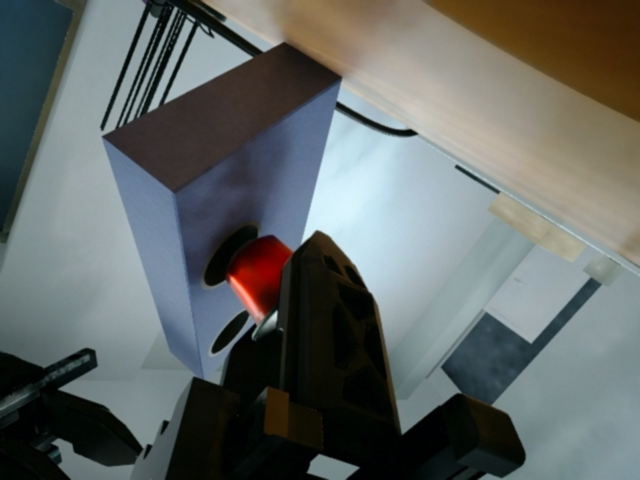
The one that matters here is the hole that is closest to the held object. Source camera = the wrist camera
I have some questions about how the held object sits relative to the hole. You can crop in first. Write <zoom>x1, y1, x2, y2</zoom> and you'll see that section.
<zoom>180, 200, 300, 320</zoom>
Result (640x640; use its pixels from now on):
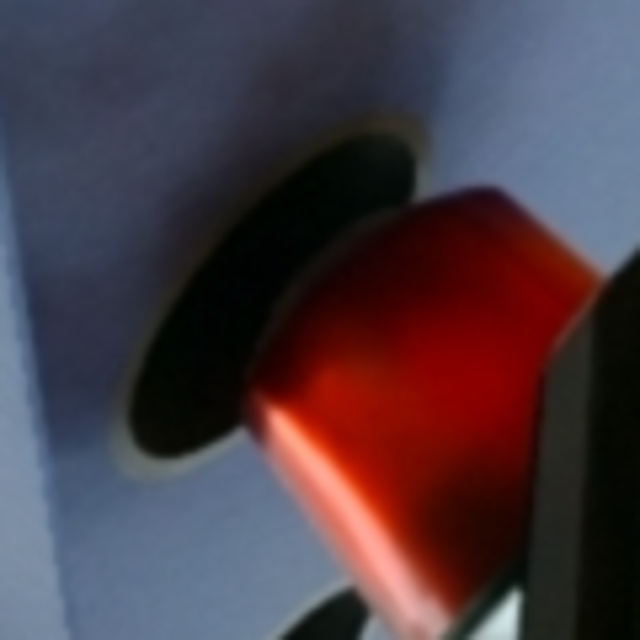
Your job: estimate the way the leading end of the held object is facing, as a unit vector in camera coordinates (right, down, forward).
[-0.69, -0.69, 0.20]
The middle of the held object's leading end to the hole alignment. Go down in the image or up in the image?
Down
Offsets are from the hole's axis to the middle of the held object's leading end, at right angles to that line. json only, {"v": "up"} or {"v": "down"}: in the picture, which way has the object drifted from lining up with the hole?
{"v": "up"}
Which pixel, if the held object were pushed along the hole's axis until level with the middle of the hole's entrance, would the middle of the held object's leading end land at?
(317, 253)
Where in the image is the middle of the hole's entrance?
(279, 297)
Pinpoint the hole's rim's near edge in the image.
(213, 248)
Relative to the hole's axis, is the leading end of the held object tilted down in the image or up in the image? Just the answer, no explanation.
Up
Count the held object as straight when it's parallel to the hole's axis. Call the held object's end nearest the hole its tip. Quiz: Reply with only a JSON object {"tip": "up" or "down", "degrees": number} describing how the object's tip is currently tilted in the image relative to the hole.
{"tip": "up", "degrees": 8}
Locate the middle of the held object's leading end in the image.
(336, 268)
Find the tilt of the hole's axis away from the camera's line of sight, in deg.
68
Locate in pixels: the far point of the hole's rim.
(335, 338)
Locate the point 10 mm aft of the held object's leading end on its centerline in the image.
(433, 371)
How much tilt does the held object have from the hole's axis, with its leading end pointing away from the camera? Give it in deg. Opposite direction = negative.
-3
